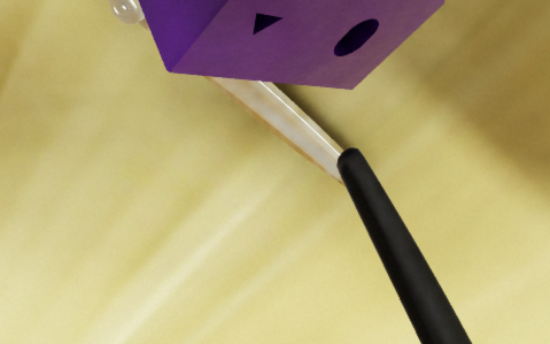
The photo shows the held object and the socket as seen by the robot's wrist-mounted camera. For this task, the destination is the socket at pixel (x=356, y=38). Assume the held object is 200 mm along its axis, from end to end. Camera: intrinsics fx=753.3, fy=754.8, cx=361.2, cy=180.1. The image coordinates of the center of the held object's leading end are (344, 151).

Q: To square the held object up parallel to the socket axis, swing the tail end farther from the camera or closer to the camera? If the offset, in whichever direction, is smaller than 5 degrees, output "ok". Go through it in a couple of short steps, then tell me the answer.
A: If it were straight, the held object would be seen about 69° from end-on
It's seen about 66° from end-on
Its tail end leans 69 - 66 = 3° closer to the camera, so its leading end points farther from the camera
So: ok
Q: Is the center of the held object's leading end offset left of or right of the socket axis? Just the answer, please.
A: left
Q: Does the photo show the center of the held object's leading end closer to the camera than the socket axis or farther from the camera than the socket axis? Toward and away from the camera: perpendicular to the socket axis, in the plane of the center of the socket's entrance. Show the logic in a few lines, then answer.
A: Leading end at (344, 151), socket at (356, 38)
Gap along the axis ≈ 11.1 mm
Pushed straight in, it lands at (311, 83)
Its miss has a component of 20.8 px farther from the camera
Scale that way ≈ 3.57 px/mm
Offset = 20.8 / 3.57 = 5.8 mm
So: farther
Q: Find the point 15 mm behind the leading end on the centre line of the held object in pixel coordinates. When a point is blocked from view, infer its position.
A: (396, 249)
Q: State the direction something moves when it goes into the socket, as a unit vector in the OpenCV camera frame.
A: [-0.41, -0.85, 0.32]
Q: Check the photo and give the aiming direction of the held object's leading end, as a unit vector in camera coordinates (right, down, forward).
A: [-0.44, -0.82, 0.37]
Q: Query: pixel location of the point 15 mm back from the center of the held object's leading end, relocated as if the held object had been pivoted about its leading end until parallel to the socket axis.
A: (392, 252)
